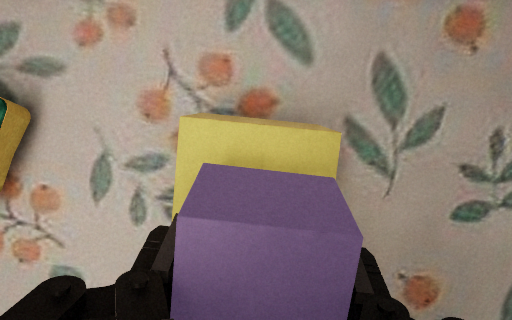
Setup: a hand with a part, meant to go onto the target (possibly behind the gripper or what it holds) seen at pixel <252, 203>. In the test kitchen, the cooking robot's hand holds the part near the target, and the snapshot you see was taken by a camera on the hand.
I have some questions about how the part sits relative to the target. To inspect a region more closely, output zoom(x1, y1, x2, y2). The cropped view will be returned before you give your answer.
zoom(140, 0, 450, 310)
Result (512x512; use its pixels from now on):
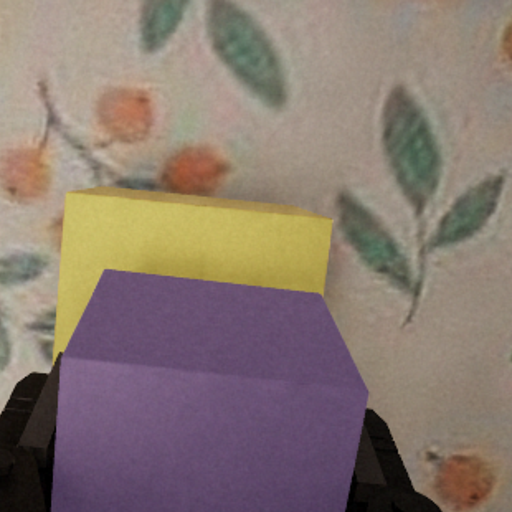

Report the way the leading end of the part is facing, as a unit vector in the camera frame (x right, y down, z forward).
[0.02, -0.28, 0.96]

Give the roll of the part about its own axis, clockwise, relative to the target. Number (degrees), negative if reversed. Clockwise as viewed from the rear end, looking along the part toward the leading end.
+1

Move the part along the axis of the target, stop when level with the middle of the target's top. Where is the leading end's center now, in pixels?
(199, 357)

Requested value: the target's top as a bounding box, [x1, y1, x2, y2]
[44, 190, 334, 474]

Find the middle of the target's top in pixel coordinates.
(186, 336)

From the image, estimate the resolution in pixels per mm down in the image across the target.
3.7

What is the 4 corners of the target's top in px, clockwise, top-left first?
(64, 190), (334, 218), (301, 474), (44, 449)

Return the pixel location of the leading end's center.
(200, 380)

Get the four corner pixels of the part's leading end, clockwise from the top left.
(103, 267), (321, 292), (288, 483), (88, 460)

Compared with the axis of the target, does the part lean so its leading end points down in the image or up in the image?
Up

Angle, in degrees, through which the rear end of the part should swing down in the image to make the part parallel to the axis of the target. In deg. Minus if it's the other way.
-9

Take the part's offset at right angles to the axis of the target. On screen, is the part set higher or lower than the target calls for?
lower

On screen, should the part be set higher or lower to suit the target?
higher
